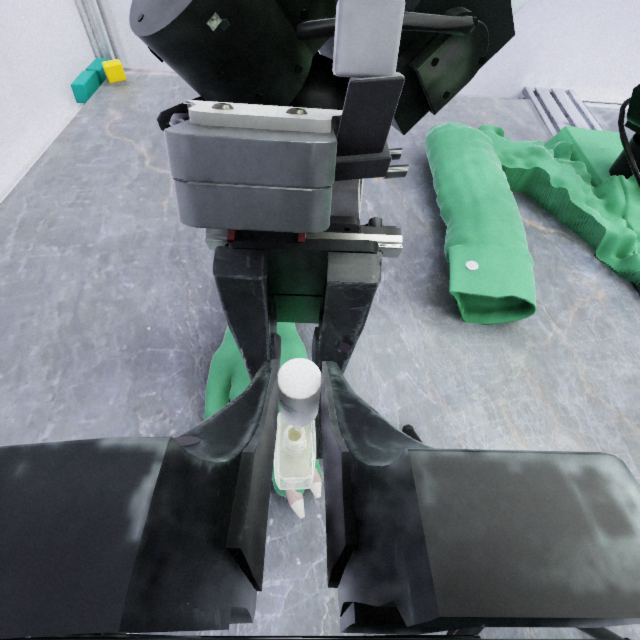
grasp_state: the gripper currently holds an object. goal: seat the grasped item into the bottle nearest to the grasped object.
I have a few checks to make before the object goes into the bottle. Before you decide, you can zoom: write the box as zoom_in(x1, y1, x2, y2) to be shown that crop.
zoom_in(230, 370, 330, 470)
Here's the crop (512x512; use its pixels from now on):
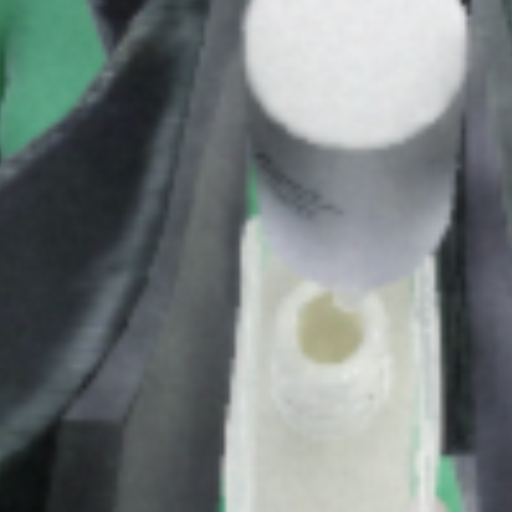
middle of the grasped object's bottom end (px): (355, 296)
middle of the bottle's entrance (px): (329, 327)
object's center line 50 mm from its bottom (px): (355, 84)
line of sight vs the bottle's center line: 20°
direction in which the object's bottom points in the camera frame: [-0.05, 0.53, 0.85]
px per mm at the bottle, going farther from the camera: 10.4
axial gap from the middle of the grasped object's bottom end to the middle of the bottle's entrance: 7.9 mm
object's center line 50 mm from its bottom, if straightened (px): (359, 38)
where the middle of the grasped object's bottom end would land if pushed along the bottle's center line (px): (354, 326)

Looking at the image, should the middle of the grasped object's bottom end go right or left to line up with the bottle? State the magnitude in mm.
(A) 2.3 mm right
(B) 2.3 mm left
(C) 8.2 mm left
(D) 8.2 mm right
B

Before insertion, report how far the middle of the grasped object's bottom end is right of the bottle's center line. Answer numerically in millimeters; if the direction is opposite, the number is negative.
+2.3

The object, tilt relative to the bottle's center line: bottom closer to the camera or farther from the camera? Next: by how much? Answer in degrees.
farther, 4°
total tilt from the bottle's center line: 4°
